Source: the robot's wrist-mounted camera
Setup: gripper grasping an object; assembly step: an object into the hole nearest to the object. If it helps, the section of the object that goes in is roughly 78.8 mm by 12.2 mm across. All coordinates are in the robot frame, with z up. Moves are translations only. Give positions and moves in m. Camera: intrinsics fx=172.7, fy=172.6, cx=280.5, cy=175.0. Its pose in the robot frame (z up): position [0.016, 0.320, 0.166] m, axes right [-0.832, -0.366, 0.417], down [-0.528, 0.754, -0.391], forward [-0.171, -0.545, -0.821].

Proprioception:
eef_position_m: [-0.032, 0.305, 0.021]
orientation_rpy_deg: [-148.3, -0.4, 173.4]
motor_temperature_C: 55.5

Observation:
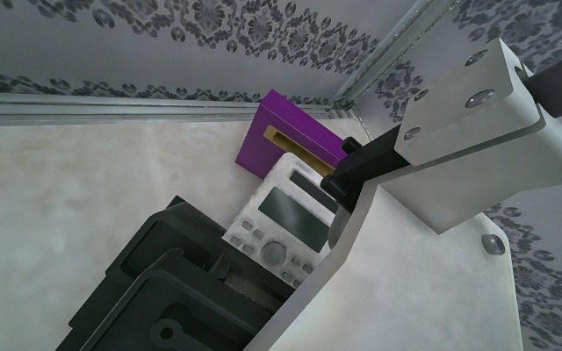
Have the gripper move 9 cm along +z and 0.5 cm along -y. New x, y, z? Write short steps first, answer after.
Now at [-0.032, 0.305, 0.021]
Move by [0.000, -0.005, 0.090]
x: -0.032 + 0.000 = -0.032
y: 0.305 - 0.005 = 0.300
z: 0.021 + 0.090 = 0.111
So: [-0.032, 0.300, 0.111]
